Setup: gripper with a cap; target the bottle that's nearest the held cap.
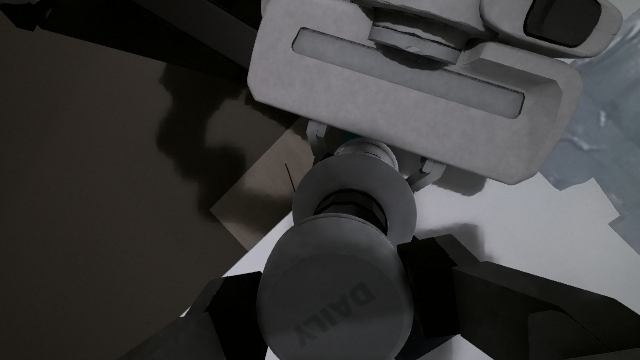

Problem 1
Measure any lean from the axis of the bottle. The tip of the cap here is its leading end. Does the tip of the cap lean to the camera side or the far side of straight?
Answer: It leans to the far side, by 4.4°.
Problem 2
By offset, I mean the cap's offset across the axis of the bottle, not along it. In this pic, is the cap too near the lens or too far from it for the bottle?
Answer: Too near
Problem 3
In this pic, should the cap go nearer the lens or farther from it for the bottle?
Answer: Farther
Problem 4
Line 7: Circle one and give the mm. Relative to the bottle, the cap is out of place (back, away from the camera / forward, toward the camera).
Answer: Forward, toward the camera, 3.2 mm
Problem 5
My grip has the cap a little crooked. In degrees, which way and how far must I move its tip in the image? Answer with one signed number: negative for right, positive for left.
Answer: -8.0°
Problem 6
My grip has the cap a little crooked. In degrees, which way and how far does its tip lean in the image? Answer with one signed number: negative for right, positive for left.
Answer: 8.0°
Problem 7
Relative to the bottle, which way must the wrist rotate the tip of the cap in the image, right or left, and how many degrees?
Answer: Right, 8.0 degrees
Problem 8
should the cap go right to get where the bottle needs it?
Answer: yes
